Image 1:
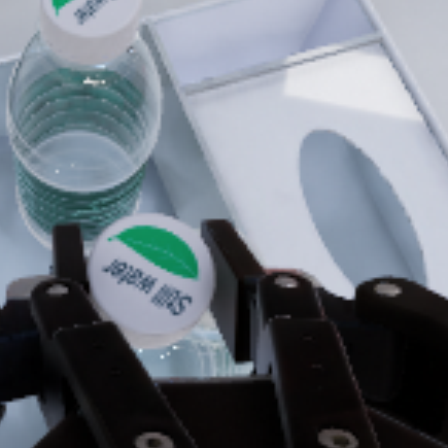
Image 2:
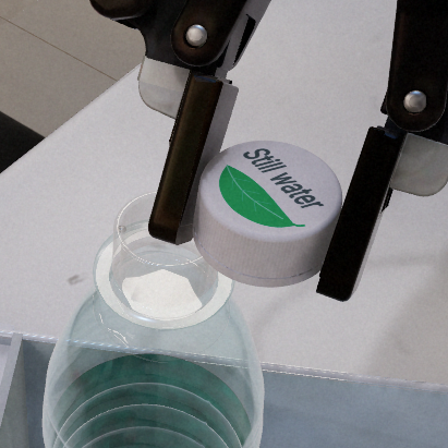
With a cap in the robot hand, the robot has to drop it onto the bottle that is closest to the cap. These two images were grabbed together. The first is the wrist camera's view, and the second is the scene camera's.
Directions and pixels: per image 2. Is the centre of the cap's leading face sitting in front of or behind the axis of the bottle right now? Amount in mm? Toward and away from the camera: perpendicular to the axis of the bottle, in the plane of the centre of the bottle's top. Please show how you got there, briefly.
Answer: Image 2: bottom at (263, 234), bottle at (167, 227)
Image 1: bottom at (143, 287), bottle at (221, 269)
Let g be the gap along the axis, d the offset away from image 2's camera, and s the offset to the right in image 2
s ≈ 22.2 mm
In image 2 it looks 0.2 mm out along the axis: 0.68 g + 0.73 d - 0.04 s = 0.2
In image 1 it looks -15.9 mm out along the axis: 0.35 g - 0.52 d - 0.78 s = -15.9
Solving: g = 2.6 mm, d = -1.0 mm
So: in front, 1.0 mm

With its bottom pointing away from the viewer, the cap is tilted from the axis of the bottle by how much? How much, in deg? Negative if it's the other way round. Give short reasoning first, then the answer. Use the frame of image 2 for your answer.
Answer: If it were straight, the cap would be seen about 43° from end-on
It's seen about 44° from end-on
Its top leans 44 - 43 = 1° away from the viewer, so its bottom points toward the viewer
So: -1
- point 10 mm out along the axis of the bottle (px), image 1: (229, 258)
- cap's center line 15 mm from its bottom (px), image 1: (151, 271)
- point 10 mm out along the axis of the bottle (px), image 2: (170, 197)
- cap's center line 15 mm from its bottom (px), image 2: (271, 187)
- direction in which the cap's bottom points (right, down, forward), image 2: [-0.03, 0.66, 0.75]
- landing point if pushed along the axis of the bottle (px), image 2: (262, 241)
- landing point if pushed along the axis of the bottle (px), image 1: (142, 289)
